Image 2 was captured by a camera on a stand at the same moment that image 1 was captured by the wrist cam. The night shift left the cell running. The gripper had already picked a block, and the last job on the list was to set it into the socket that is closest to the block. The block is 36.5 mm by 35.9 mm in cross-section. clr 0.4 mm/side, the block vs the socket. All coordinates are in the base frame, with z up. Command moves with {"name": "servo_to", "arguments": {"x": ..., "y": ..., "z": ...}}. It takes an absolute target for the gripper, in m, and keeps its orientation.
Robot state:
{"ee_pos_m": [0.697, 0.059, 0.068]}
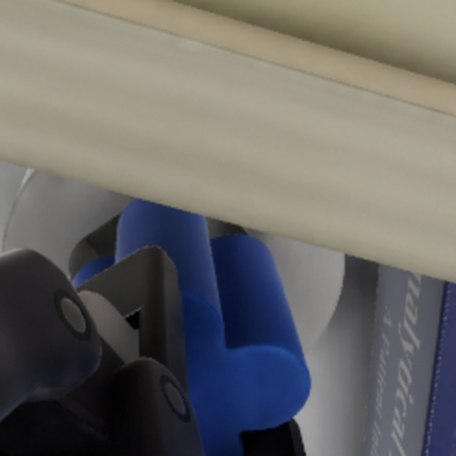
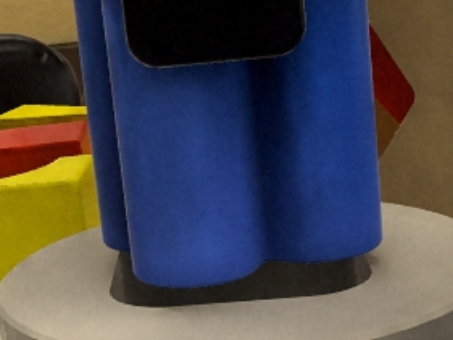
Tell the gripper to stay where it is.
{"name": "servo_to", "arguments": {"x": 0.697, "y": 0.059, "z": 0.068}}
